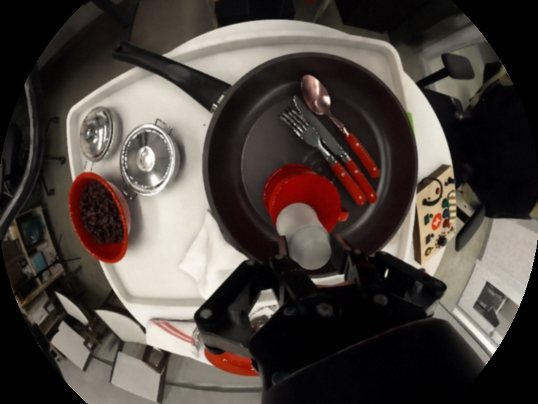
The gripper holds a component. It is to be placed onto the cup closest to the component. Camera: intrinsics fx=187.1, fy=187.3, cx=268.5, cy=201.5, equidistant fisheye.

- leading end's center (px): [297, 223]
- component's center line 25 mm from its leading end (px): [302, 232]
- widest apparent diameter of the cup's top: 73 px
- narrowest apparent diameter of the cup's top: 67 px
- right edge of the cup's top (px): [341, 209]
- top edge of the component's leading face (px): [298, 202]
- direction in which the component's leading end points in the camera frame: [-0.06, -0.26, 0.96]
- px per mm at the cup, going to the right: 0.9
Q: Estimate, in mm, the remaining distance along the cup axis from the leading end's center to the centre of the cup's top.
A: Can't tell exactly at this size: about 0 to 13 mm. A closer look would help.
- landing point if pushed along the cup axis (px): [297, 223]
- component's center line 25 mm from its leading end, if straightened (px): [302, 232]
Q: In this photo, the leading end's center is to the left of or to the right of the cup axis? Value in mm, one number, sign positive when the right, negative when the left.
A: -11.4
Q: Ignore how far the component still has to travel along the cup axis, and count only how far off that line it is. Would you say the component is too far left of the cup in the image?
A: Yes
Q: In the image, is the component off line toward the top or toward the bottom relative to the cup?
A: Toward the bottom
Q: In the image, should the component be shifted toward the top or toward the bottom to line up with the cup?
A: Toward the top
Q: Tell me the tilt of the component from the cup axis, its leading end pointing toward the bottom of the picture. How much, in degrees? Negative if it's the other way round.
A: -0.5
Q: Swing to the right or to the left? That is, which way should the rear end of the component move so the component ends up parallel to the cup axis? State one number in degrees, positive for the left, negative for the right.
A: -0.1
